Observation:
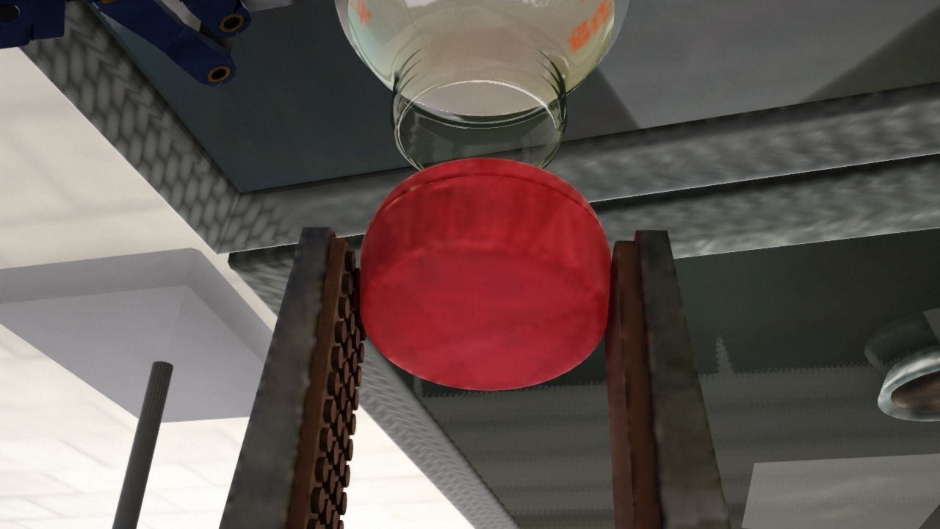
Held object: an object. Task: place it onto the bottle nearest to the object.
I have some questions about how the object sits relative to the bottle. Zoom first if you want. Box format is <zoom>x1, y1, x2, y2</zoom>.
<zoom>280, 0, 670, 390</zoom>
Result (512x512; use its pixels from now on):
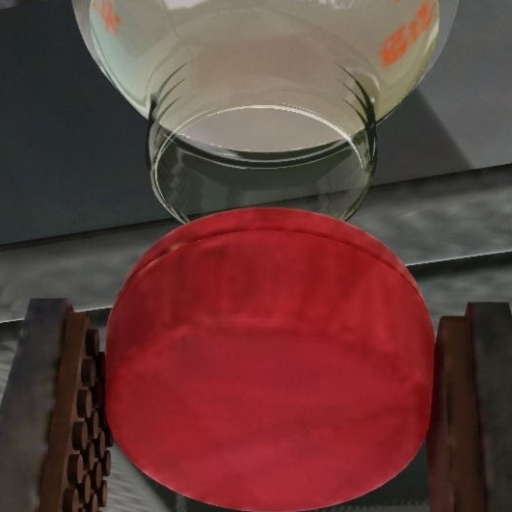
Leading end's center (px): (271, 314)
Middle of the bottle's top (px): (260, 180)
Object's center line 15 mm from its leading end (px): (267, 409)
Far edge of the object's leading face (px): (268, 407)
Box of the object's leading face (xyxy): [121, 199, 422, 407]
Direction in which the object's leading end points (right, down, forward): [0.04, -0.75, 0.66]
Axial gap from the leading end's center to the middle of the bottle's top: 21.5 mm
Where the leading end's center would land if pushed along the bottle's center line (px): (272, 182)
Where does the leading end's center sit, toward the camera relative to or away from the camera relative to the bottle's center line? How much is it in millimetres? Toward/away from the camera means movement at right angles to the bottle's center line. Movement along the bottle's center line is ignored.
Away, 0.2 mm
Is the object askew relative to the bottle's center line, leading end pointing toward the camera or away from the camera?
Away
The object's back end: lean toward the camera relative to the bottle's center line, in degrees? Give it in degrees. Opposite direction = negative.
+9
